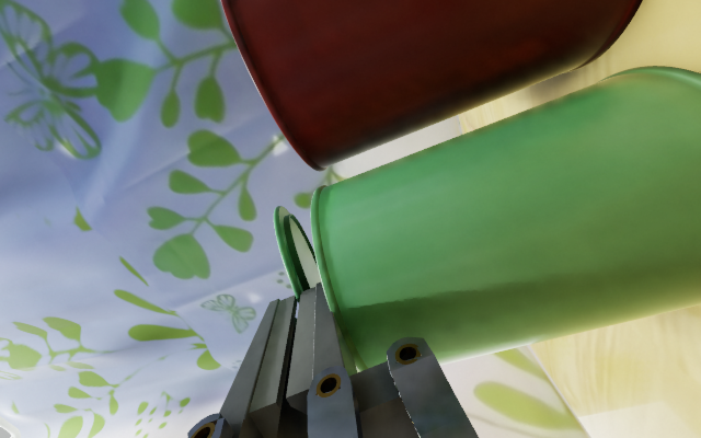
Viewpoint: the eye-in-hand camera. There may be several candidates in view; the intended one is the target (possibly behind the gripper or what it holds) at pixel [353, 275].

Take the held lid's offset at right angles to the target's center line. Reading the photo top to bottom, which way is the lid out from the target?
Toward the top
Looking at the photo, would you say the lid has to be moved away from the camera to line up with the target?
No
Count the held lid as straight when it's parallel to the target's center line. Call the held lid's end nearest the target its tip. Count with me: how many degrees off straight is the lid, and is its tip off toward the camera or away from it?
13 degrees, away from the camera.
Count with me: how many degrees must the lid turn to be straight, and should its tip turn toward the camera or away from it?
13 degrees, toward the camera.
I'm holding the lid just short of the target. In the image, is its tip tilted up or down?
Up
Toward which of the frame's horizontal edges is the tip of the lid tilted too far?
Toward the top edge
